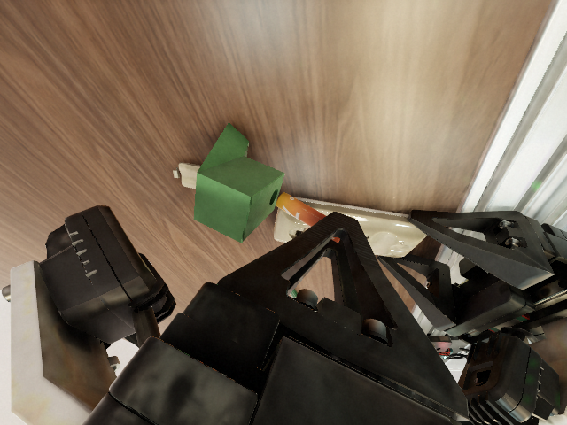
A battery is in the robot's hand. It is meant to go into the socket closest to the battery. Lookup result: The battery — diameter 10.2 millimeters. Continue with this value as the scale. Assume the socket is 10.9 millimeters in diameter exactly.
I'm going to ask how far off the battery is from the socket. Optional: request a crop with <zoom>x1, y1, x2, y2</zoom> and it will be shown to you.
<zoom>230, 150, 330, 250</zoom>
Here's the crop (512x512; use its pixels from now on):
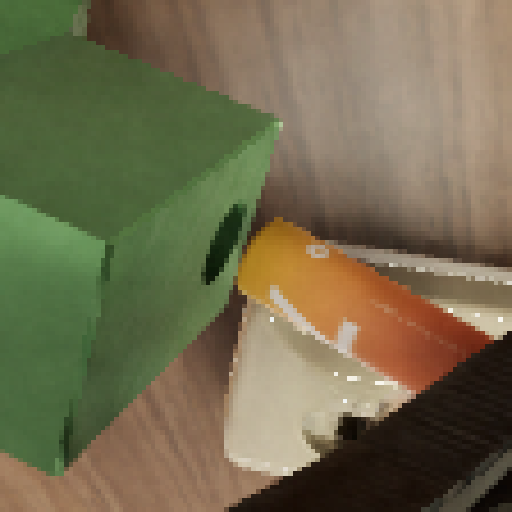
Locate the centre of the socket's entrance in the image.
(224, 242)
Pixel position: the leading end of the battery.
(258, 253)
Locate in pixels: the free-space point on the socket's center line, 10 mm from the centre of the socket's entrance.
(300, 276)
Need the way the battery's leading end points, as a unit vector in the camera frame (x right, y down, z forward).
[-0.82, -0.49, 0.29]
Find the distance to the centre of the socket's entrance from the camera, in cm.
12.8 cm
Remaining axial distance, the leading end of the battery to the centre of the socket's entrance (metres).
0.0036 m
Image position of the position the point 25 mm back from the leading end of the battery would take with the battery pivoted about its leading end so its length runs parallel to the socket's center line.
(451, 337)
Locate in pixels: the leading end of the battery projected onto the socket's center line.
(251, 254)
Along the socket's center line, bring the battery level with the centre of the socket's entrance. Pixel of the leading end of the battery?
(232, 242)
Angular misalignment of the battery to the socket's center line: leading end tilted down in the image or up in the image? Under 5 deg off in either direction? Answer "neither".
up
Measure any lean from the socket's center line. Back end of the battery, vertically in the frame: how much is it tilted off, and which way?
6°, down
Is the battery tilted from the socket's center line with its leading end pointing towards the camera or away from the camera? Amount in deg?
away, 7 deg
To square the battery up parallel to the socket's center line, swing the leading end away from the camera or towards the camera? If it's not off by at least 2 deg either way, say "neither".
towards
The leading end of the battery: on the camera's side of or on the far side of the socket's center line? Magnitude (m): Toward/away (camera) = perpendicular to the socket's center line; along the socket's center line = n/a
far side, 0.0033 m
